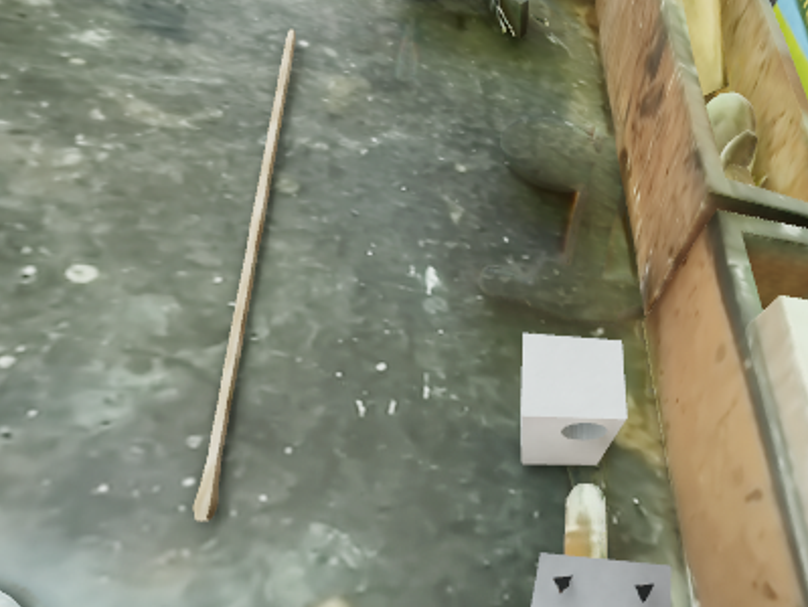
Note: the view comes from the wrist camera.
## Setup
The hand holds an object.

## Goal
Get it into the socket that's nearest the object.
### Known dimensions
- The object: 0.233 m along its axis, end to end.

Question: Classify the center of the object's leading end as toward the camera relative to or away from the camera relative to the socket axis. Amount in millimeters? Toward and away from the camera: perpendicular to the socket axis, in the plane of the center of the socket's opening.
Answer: Unclear from this view: somewhere between 2 mm toward and 10 mm away. A closer look or another angle would help.
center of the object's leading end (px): [585, 486]
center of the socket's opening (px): [584, 431]
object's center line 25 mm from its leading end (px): [586, 540]
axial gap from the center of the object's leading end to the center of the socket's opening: 26 mm
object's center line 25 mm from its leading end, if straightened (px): [587, 540]
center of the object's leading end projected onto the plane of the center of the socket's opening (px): [584, 434]
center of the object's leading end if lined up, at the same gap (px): [585, 484]
